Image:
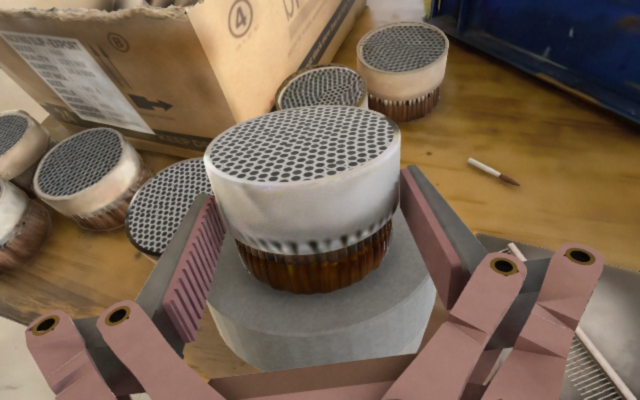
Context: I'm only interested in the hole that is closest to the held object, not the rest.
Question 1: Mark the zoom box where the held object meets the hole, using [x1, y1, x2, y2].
[120, 100, 420, 400]
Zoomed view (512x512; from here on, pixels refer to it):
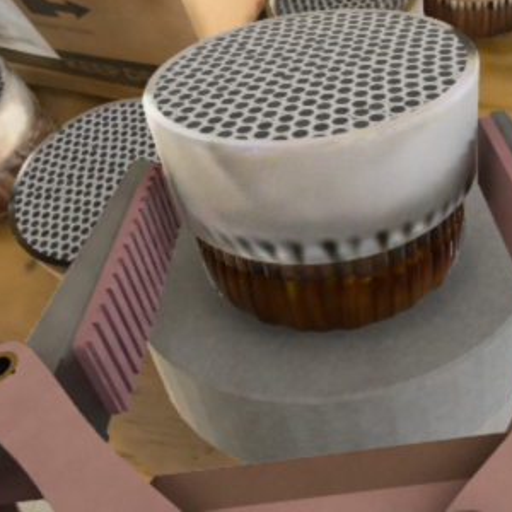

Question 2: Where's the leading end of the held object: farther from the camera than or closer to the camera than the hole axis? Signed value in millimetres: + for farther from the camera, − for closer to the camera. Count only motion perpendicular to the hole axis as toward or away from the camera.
-8

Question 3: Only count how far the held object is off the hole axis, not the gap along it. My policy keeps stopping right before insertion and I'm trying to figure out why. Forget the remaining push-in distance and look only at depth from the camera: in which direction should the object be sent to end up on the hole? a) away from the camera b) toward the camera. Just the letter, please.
a

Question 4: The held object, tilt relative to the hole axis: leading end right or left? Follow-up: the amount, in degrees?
Left, 1°

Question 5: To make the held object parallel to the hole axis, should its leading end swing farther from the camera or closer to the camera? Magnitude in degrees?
Closer, 1°
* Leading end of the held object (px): (334, 237)
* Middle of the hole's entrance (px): (333, 227)
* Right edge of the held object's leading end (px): (457, 218)
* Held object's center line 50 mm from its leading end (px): (311, 85)
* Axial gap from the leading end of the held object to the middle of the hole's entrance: 2 mm
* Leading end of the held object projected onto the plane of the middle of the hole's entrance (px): (335, 244)
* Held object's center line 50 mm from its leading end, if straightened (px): (309, 84)
